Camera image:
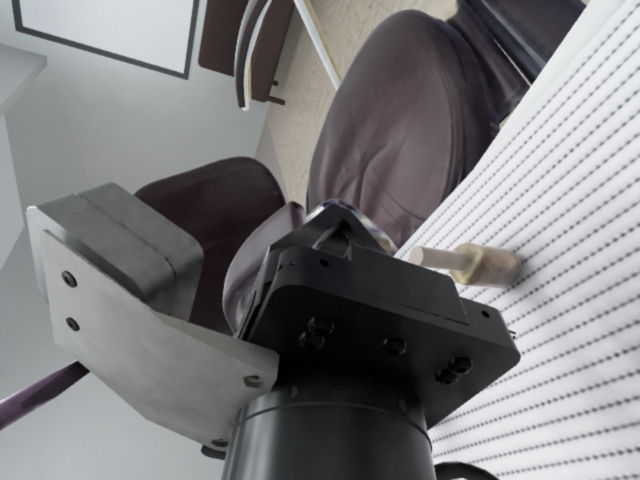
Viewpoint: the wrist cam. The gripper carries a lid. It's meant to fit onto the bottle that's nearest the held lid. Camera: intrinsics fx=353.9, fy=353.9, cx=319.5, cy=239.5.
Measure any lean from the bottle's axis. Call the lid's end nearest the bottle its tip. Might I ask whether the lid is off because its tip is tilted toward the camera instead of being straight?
Yes
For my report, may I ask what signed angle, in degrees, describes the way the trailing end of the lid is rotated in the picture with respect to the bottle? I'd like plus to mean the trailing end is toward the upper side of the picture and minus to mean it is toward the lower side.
+5°
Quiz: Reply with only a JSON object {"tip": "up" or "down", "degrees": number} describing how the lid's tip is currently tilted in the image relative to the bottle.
{"tip": "down", "degrees": 5}
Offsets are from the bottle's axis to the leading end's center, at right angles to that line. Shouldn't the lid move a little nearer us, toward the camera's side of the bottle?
No
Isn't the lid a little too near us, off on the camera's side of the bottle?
Yes
